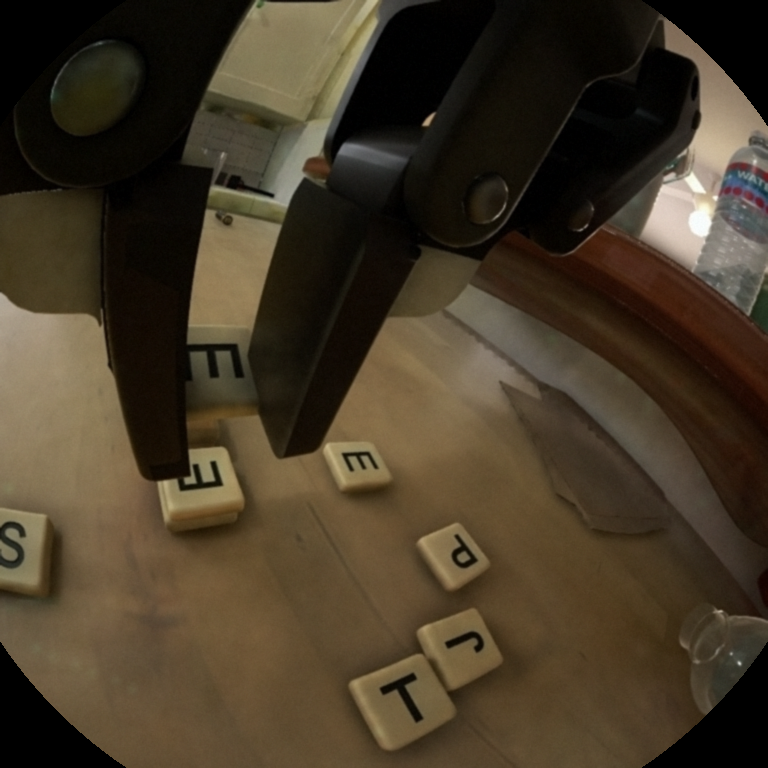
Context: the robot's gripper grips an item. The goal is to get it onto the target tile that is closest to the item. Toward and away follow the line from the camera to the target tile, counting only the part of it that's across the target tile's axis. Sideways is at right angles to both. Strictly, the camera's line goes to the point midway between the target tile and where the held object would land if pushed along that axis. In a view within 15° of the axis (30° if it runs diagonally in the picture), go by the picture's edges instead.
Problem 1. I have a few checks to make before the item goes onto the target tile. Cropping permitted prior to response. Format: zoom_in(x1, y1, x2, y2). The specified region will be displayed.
zoom_in(120, 300, 410, 590)
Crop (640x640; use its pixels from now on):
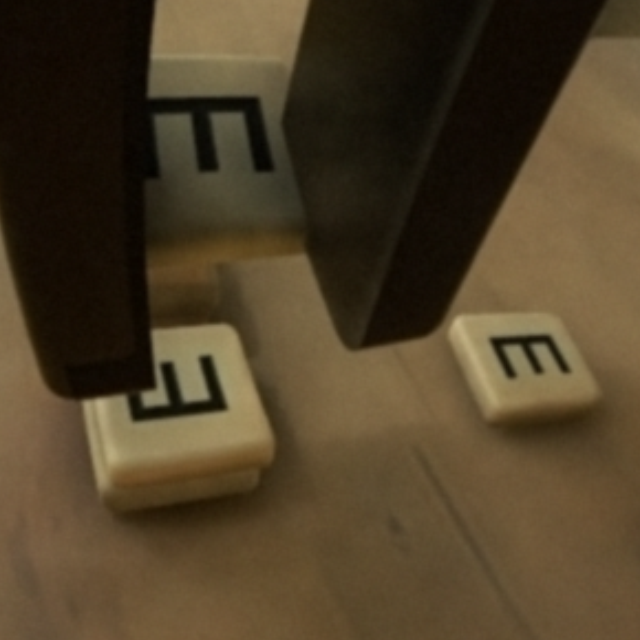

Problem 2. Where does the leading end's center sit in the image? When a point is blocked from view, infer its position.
(194, 167)

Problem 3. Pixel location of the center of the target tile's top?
(176, 387)

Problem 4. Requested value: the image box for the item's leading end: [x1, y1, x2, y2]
[86, 83, 321, 276]

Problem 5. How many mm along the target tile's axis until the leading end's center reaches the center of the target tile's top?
29.4 mm

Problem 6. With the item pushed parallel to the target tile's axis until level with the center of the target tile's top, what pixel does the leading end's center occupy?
(178, 385)

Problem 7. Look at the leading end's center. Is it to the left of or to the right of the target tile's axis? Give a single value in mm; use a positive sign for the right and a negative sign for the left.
0.2

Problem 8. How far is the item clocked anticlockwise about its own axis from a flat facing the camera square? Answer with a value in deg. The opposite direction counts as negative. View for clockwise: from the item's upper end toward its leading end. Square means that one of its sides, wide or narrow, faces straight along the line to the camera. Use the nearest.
14

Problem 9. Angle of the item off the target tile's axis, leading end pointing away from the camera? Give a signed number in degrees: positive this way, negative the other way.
18

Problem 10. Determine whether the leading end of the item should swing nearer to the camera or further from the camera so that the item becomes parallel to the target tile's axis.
nearer

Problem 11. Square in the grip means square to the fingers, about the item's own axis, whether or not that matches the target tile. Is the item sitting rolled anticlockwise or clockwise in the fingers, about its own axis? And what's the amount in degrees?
1° clockwise
